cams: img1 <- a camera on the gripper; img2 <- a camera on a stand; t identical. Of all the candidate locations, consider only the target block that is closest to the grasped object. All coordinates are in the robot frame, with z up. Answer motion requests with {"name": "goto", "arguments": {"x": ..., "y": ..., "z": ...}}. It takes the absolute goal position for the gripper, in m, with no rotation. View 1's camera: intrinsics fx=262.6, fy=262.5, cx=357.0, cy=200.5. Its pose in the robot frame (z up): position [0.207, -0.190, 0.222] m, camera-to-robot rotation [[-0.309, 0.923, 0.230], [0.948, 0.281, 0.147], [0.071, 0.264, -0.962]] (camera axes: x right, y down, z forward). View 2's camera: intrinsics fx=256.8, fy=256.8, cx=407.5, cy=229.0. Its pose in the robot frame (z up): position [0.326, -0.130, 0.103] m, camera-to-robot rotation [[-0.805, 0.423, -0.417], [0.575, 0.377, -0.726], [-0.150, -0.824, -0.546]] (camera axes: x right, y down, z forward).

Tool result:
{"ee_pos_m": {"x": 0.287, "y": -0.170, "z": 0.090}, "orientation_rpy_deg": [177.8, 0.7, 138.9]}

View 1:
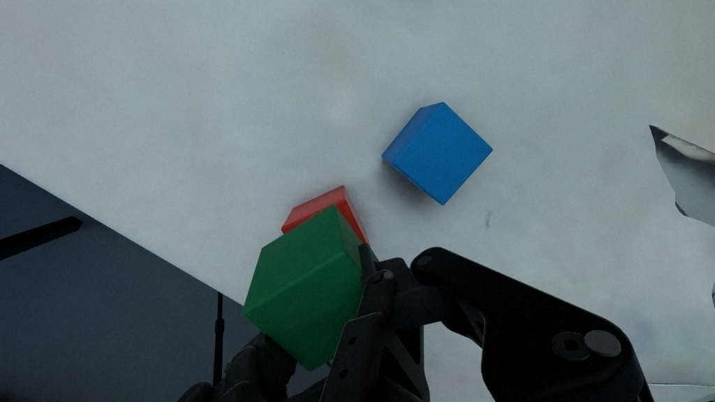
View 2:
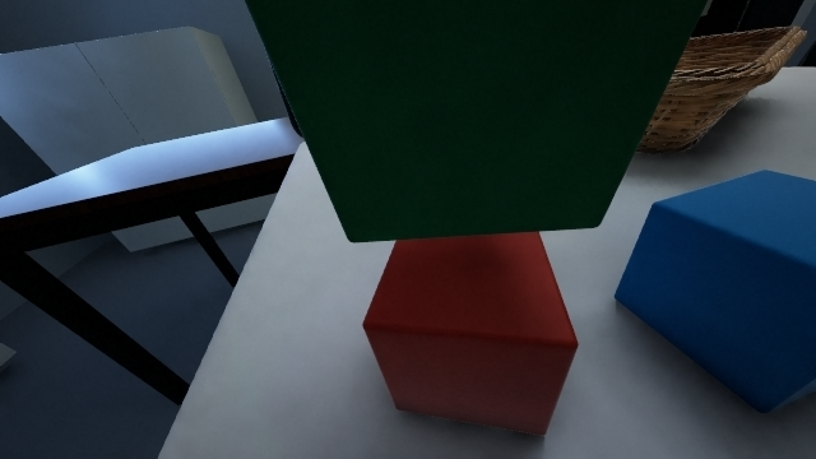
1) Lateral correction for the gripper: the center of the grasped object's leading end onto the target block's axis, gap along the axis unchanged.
{"name": "goto", "arguments": {"x": 0.291, "y": -0.165, "z": 0.090}}
